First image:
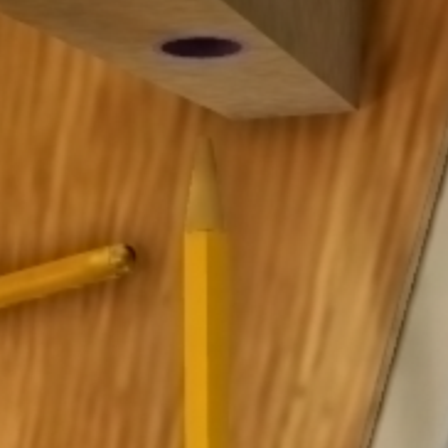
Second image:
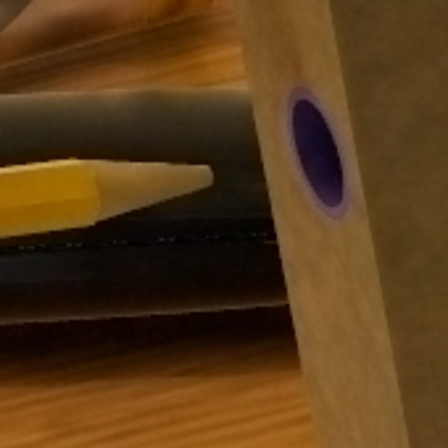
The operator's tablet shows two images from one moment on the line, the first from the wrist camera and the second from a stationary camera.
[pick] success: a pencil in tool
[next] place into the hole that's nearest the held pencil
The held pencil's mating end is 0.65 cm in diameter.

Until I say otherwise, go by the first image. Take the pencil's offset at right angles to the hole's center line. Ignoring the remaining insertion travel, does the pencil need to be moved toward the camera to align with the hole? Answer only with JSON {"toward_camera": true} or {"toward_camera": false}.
{"toward_camera": false}
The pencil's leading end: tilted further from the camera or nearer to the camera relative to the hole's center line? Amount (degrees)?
12° further
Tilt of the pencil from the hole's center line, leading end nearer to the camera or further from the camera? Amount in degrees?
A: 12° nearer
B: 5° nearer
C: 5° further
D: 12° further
D
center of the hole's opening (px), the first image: (201,48)
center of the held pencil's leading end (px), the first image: (204,138)
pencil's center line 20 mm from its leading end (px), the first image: (205,272)
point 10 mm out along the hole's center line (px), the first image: (203,120)
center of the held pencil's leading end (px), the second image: (209,175)
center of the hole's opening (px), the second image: (317,153)
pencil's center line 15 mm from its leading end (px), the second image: (80,192)
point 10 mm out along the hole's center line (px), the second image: (233,180)
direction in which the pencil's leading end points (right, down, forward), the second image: [0.88, -0.15, 0.45]
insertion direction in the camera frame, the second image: [0.89, -0.31, 0.33]
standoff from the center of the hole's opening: 12.9 mm
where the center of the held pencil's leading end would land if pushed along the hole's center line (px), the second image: (318,141)
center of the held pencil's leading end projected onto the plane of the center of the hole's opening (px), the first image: (203,45)
